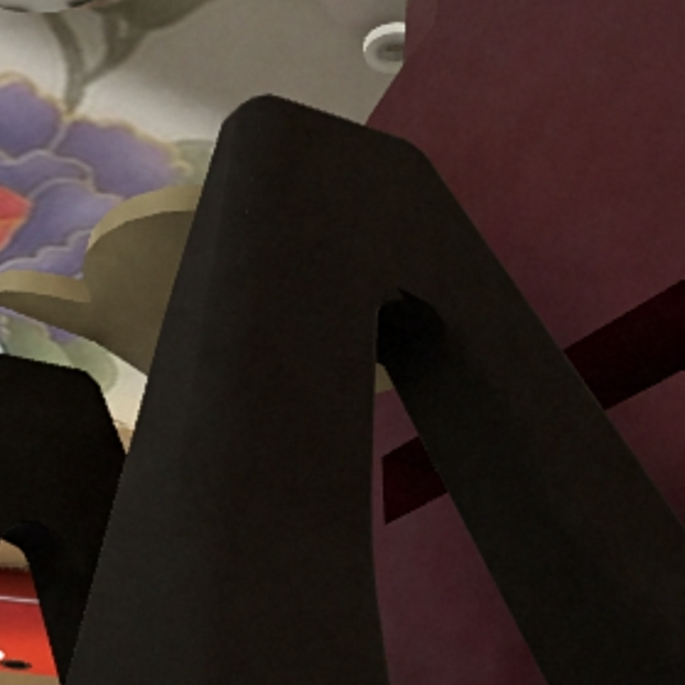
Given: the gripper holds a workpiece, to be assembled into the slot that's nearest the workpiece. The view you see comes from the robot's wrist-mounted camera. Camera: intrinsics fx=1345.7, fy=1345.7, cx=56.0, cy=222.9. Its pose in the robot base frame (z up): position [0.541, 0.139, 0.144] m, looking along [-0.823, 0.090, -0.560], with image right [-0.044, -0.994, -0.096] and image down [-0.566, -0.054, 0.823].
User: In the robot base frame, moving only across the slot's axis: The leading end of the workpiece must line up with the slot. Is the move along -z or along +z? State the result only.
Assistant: +z
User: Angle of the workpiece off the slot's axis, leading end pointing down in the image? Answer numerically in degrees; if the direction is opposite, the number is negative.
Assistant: 8
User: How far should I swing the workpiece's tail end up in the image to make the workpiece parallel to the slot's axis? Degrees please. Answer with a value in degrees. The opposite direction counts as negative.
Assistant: -8
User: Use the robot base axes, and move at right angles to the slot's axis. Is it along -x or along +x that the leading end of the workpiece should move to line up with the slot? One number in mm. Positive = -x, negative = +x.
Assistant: -6
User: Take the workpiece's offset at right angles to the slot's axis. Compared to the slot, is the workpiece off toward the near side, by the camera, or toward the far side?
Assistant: Toward the far side, 6 mm.
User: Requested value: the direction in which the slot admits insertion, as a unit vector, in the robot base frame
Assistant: [-0.45, -0.90, 0.00]
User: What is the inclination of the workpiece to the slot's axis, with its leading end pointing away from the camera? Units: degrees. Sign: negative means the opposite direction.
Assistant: 5
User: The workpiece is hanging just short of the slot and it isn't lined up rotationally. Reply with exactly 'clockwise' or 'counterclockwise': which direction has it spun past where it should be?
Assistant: clockwise
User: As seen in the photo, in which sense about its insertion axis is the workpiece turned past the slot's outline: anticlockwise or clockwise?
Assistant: clockwise
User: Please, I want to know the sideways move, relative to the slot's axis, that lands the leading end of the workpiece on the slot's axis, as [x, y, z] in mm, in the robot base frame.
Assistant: [5.9, -2.9, 1.1]
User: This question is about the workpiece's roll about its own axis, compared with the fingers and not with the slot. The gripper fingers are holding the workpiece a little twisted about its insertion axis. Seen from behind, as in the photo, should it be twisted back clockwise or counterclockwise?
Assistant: Counterclockwise
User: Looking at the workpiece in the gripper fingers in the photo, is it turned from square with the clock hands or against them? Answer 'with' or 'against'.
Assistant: with
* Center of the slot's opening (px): (548, 399)
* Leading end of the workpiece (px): (382, 381)
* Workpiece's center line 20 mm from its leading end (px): (190, 285)
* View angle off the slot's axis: 52 degrees
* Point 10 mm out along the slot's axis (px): (446, 365)
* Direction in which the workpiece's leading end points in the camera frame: [0.83, 0.42, 0.36]
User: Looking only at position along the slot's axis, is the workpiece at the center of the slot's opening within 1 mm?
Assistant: No
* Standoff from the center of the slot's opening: 11 mm
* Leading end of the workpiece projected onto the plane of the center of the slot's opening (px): (493, 417)
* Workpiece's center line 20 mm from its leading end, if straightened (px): (169, 314)
